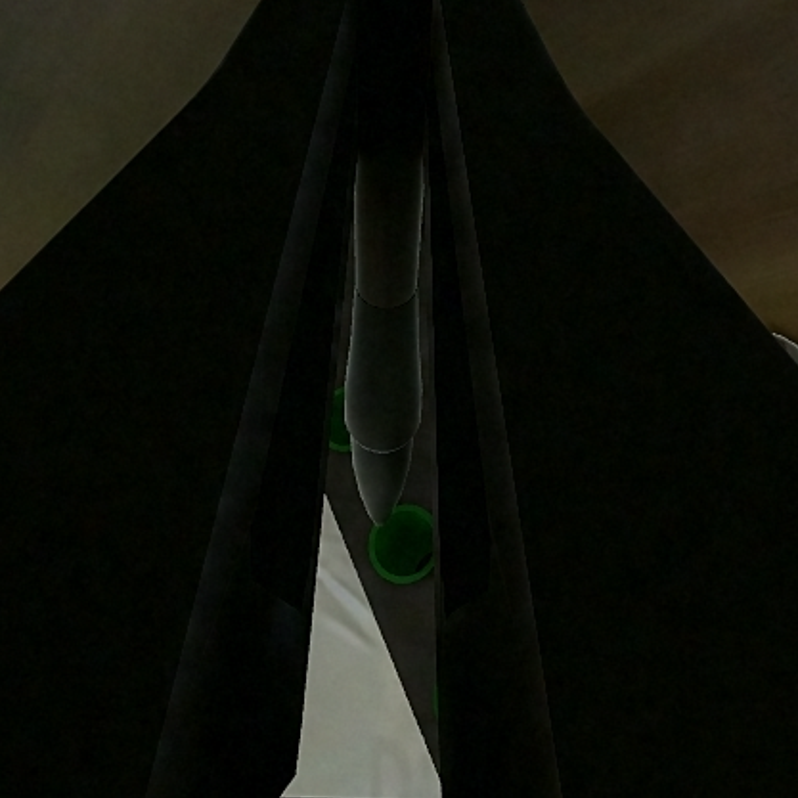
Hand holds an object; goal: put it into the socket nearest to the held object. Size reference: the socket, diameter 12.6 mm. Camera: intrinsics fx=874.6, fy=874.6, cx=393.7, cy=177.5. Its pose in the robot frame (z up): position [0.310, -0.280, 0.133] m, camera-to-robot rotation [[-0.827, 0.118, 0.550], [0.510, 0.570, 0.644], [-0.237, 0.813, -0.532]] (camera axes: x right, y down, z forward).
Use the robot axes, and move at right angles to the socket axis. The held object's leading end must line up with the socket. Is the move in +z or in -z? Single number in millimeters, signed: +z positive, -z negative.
-0.5
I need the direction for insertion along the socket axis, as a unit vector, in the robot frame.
[0.27, 0.96, 0.00]
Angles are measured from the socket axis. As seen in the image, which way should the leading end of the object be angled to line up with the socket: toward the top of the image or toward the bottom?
top
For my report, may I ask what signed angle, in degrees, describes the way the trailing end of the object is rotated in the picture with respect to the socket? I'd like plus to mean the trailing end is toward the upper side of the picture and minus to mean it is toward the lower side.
+7.3°
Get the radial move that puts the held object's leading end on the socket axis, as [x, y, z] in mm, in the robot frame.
[-0.3, 0.1, -0.5]
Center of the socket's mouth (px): [404, 542]
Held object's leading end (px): [379, 523]
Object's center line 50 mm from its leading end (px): [383, 379]
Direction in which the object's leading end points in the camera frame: [-0.02, 0.70, 0.71]
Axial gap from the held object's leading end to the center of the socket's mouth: 16.0 mm
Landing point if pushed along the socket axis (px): [402, 545]
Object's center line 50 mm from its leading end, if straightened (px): [280, 425]
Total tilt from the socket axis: 18.5 degrees
